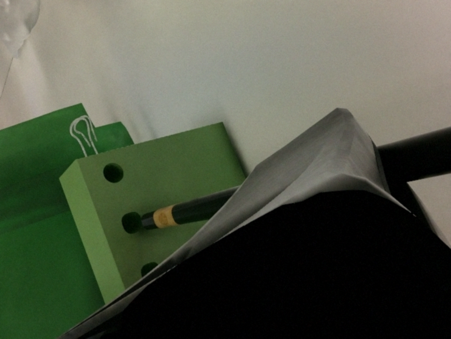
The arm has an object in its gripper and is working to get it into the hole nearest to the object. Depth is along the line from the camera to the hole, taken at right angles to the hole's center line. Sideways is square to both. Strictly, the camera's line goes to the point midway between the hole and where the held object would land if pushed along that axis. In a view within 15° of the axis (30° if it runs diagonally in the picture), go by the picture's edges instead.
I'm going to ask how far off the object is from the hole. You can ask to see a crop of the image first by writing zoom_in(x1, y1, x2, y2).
zoom_in(90, 190, 190, 290)
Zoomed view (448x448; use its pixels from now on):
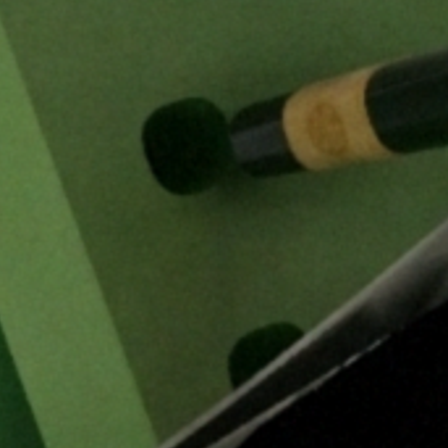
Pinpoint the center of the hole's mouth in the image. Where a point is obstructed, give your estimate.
[189, 145]
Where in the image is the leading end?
[263, 139]
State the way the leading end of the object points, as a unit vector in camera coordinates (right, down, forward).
[-0.44, 0.17, 0.88]
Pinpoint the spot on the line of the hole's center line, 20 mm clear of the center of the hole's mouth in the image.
[277, 100]
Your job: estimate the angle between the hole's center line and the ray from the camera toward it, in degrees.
23°
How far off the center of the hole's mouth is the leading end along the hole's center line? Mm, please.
2 mm
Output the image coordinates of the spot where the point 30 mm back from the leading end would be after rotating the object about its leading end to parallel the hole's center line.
[411, 68]
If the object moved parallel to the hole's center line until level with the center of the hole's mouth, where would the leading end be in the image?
[256, 142]
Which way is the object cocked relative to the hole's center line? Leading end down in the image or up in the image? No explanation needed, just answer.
Up
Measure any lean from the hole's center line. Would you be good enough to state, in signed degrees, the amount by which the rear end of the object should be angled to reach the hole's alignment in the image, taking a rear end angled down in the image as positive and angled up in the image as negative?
-4°
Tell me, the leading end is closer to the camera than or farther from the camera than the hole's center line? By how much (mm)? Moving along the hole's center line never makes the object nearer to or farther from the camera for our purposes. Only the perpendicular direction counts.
Farther, 6 mm
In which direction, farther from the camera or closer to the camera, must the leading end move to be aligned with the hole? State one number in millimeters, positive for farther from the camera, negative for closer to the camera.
-6
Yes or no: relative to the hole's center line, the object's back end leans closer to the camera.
Yes
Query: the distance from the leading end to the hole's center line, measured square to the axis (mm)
6 mm
